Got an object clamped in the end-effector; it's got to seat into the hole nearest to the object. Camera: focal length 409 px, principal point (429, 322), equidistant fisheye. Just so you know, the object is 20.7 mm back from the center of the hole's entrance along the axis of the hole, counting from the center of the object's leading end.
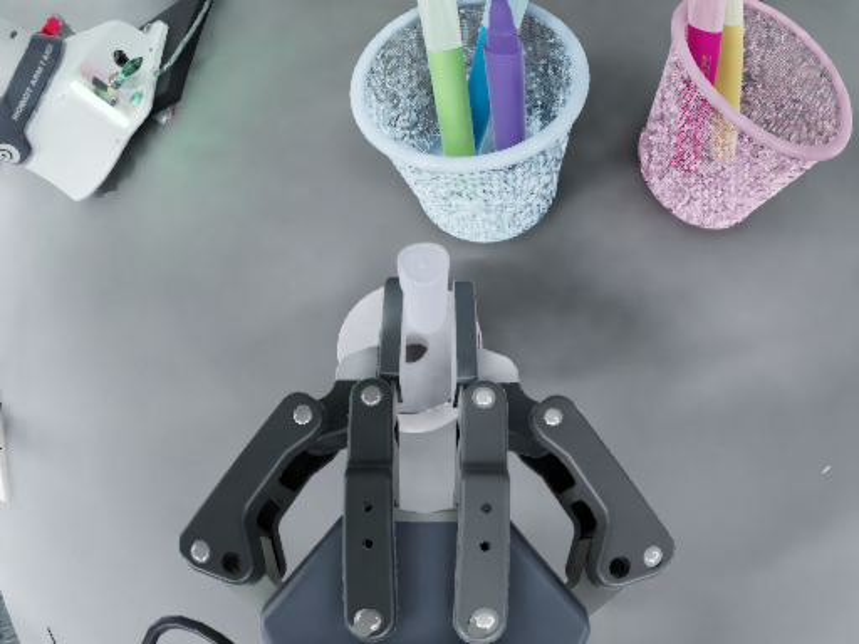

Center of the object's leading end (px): (425, 314)
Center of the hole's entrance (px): (408, 342)
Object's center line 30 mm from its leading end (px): (423, 269)
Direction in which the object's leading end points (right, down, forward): [0.01, 0.43, 0.90]
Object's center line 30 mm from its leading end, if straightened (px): (420, 268)
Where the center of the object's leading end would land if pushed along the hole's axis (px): (427, 337)

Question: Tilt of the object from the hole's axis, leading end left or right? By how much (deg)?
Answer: Left, 2 deg
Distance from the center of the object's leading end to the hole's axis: 8 mm
